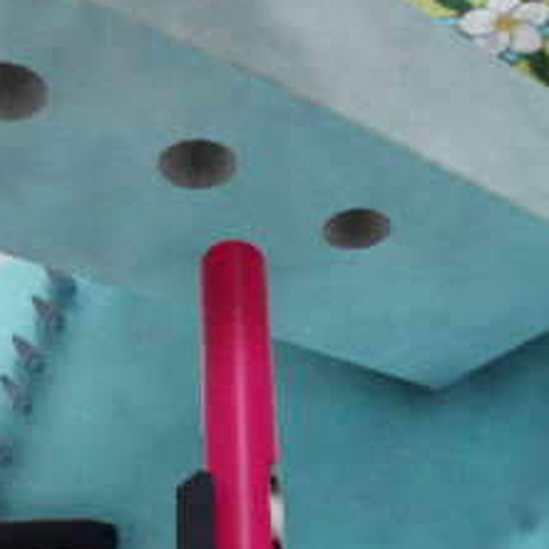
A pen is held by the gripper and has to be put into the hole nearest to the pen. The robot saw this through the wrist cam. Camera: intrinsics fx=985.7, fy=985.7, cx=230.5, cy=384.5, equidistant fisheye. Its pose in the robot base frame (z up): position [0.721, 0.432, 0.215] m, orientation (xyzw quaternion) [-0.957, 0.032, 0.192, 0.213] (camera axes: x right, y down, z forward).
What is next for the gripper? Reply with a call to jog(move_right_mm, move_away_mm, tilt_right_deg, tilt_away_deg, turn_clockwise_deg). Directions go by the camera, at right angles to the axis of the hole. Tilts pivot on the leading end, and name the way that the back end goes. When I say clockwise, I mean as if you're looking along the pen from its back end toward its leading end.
jog(-5.1, -1.7, 0, 8, 0)
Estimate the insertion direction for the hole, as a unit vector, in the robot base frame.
[-0.06, 1.00, 0.00]
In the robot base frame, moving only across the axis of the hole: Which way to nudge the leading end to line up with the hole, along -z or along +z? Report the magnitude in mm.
4 mm +z
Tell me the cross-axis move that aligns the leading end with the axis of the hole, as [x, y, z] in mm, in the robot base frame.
[-4.1, -0.2, 3.5]
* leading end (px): (232, 260)
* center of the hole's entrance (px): (197, 165)
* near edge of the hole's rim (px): (196, 139)
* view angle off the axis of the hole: 51°
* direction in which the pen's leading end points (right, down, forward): [-0.03, -0.83, 0.56]
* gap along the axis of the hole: 17 mm
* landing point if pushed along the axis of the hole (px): (229, 170)
